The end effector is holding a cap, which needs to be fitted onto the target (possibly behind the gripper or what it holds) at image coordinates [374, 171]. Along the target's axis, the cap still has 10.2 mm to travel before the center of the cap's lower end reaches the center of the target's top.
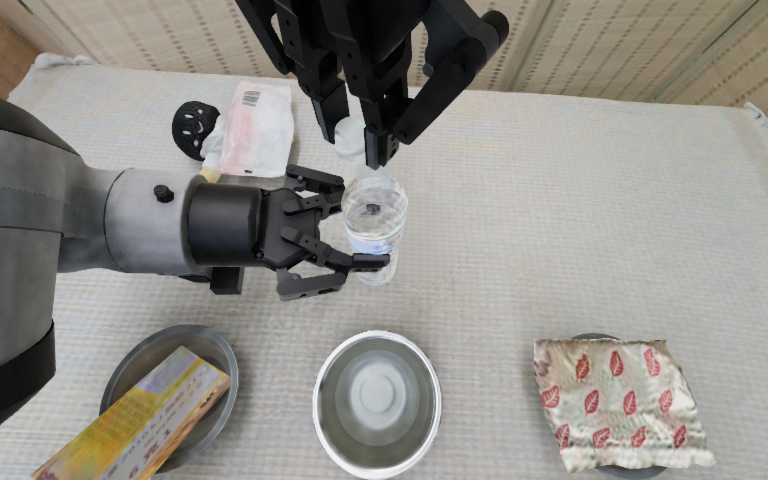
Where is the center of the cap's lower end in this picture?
(357, 149)

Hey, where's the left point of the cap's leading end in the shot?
(334, 148)

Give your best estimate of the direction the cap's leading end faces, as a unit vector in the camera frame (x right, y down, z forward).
[-0.10, 0.49, 0.86]

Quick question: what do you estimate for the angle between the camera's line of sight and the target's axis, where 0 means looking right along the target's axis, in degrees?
37 deg

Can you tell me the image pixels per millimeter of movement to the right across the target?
1.4

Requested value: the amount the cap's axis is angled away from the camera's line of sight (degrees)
47 deg

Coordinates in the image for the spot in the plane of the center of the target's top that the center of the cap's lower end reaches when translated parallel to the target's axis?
(357, 158)

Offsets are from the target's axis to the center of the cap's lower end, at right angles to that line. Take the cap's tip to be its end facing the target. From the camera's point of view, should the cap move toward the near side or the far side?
Toward the near side.

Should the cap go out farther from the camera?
No

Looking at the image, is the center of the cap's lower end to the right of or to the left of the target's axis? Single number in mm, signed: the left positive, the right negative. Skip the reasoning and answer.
+11.4

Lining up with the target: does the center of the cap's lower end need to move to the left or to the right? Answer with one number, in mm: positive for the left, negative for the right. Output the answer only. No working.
-11.4

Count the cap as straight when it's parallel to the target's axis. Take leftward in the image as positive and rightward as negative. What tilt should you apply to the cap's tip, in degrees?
-5°

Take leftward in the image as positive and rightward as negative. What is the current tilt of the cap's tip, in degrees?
5°

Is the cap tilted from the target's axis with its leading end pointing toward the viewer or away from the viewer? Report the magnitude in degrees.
Toward, 6 deg

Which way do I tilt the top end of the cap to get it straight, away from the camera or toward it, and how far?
Toward the camera, 6 degrees
